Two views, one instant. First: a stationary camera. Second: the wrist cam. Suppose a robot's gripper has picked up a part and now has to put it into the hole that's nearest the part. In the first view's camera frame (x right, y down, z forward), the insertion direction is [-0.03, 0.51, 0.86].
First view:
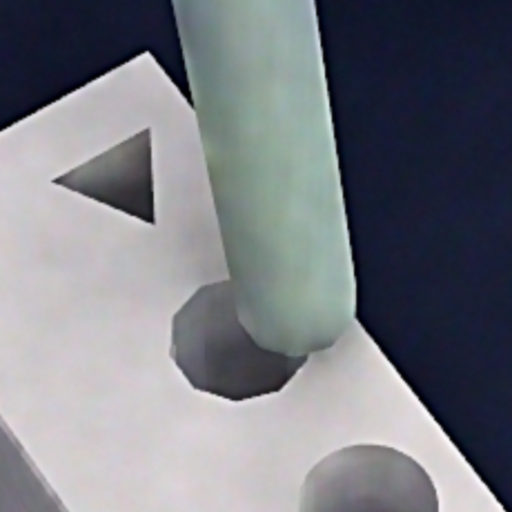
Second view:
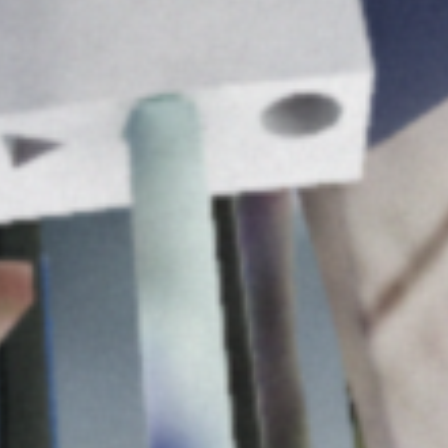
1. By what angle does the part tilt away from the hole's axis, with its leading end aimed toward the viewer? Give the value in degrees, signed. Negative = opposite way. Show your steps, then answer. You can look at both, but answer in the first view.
Leading end at x=297, y=303
50 mm back along its center line: x=253, y=53
If it were straight, that would be at x=293, y=40
The difference has a component of 10.8 px toward the viewer
At about 8.8 px/mm, that's 10.8 / 8.8 = 1.2 mm
Its back end leans asin(1.2 / 50) = 1° that way, so its leading end points away from the viewer
Answer: -1
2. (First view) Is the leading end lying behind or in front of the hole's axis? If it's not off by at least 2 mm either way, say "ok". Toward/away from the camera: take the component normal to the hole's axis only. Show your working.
The first view: leading end at x=297, y=303, hole at x=240, y=338
The second view: leading end at x=164, y=117, hole at x=163, y=130
Let g be the gap along the axis, d the offset away from the first view's camera, and s the offset to the right in the first view
s ≈ 6.2 mm
In the first view it looks 3.4 mm out along the axis: 0.49 g + 0.87 d - 0.01 s = 3.4
In the second view it looks -2.3 mm out along the axis: 0.85 g - 0.26 d - 0.46 s = -2.3
Solving: g = 1.6 mm, d = 3.1 mm
Answer: Behind
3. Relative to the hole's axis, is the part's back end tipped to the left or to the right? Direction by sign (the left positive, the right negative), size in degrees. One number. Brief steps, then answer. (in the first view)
Leading end at x=297, y=303
50 mm back along its center line: x=253, y=53
If it were straight, that would be at x=293, y=40
The difference has a component of 40.2 px to the left
At about 10.58 px/mm, that's 40.2 / 10.58 = 3.8 mm
Its back end leans asin(3.8 / 50) = 4° that way, so its leading end points to the right
Answer: 4
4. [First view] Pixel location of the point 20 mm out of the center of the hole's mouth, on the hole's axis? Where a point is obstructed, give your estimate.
x=235, y=241
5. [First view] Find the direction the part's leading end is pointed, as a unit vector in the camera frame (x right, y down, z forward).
[0.05, 0.48, 0.87]
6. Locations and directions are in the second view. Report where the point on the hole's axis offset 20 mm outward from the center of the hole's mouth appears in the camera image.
x=173, y=231
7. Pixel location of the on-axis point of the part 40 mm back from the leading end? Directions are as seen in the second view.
x=182, y=342
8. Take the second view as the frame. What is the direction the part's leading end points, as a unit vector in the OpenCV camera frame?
[-0.09, -0.97, 0.21]
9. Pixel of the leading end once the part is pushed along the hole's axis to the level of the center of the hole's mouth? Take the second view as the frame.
x=163, y=109
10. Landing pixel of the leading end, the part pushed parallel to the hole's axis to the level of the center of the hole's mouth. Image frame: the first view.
x=297, y=310
